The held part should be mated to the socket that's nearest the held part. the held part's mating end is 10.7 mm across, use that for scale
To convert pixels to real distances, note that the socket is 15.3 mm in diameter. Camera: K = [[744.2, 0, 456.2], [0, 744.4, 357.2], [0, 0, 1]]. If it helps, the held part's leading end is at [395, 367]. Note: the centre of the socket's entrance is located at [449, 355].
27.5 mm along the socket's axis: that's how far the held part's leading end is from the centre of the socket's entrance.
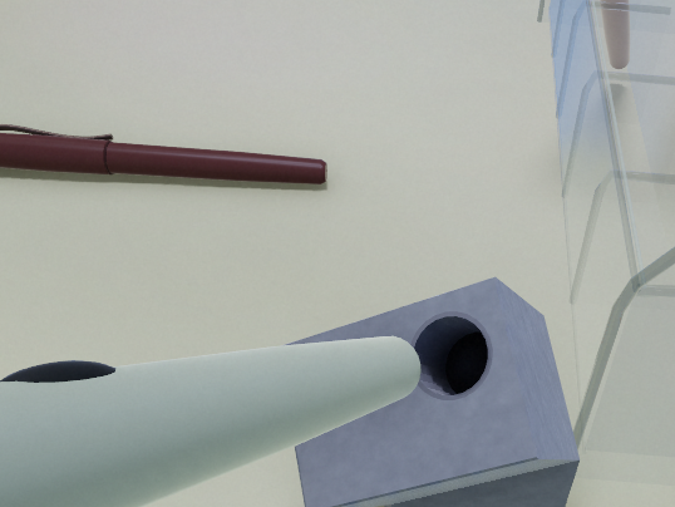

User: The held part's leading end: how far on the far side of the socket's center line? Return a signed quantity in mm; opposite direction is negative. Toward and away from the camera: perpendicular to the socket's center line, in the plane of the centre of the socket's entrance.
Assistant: -3.0
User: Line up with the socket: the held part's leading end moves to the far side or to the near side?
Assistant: Far side
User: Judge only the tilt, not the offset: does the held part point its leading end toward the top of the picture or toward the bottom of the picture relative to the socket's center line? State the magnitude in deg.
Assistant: Up, 11°
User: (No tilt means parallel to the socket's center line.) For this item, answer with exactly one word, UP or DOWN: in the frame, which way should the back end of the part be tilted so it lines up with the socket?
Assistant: UP
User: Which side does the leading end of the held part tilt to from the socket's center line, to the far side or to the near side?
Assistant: Far side
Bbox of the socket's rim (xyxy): [413, 316, 487, 395]
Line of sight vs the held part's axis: 24°
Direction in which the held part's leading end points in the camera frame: [0.31, -0.09, 0.95]
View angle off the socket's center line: 22°
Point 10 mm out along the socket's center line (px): [430, 348]
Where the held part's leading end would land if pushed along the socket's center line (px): [455, 384]
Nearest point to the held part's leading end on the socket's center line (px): [389, 332]
